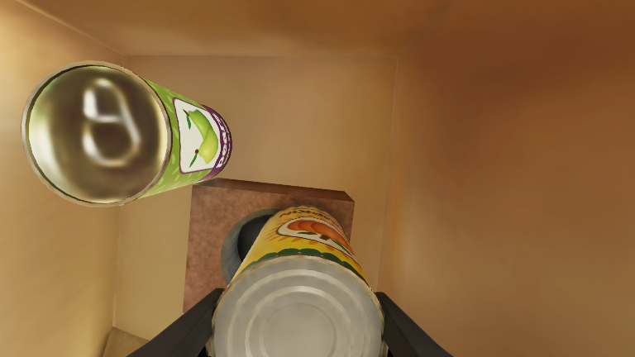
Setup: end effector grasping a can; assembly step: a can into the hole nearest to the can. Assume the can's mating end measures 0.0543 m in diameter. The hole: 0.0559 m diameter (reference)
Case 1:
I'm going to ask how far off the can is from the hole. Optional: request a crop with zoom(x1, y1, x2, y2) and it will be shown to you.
zoom(150, 107, 400, 357)
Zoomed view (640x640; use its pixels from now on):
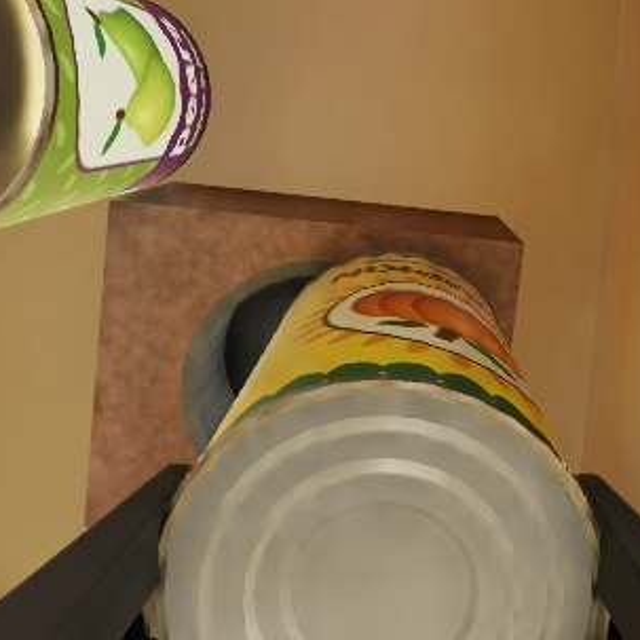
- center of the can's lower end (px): [390, 364]
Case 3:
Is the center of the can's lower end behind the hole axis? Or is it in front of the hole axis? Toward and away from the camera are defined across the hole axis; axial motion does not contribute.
in front
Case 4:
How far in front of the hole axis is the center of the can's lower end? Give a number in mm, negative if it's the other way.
9.8
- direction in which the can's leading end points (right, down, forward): [-0.04, -0.08, 1.00]
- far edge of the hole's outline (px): [297, 506]
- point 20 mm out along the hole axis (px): [306, 427]
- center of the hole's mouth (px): [316, 392]
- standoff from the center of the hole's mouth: 0.9 mm
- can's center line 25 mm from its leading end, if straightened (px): [388, 405]
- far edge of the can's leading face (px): [370, 476]
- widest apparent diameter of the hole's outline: 240 px
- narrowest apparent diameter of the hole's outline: 230 px
